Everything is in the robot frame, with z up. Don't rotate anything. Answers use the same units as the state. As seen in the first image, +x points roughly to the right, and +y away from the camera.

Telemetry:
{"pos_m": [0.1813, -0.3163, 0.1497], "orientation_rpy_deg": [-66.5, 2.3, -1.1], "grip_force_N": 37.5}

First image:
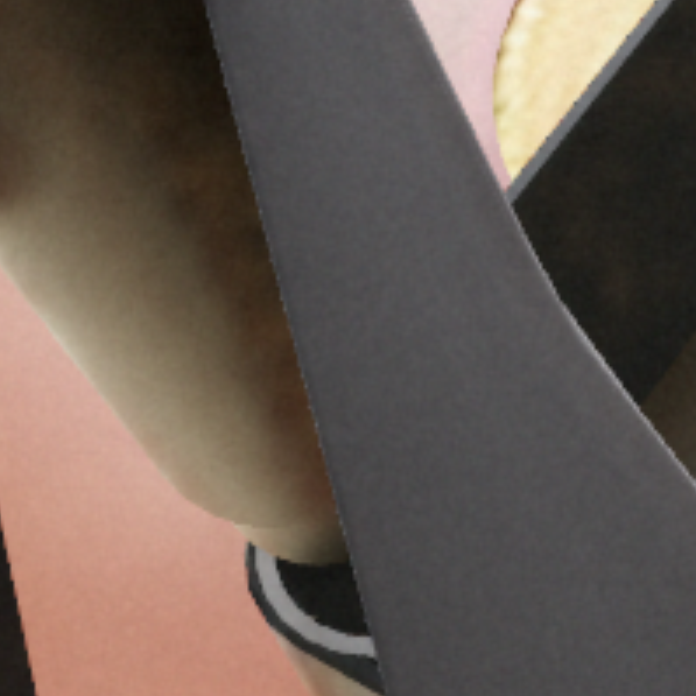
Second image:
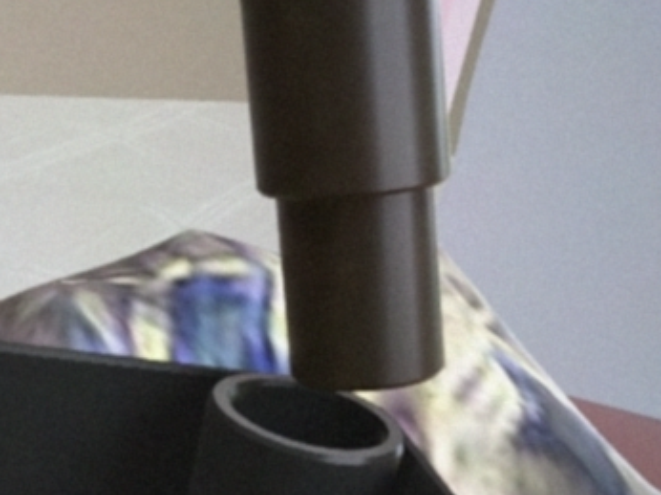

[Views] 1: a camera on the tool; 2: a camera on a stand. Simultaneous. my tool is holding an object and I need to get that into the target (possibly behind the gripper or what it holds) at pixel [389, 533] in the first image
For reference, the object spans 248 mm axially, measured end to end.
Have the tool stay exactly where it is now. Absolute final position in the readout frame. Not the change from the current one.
[0.1813, -0.3163, 0.1497]
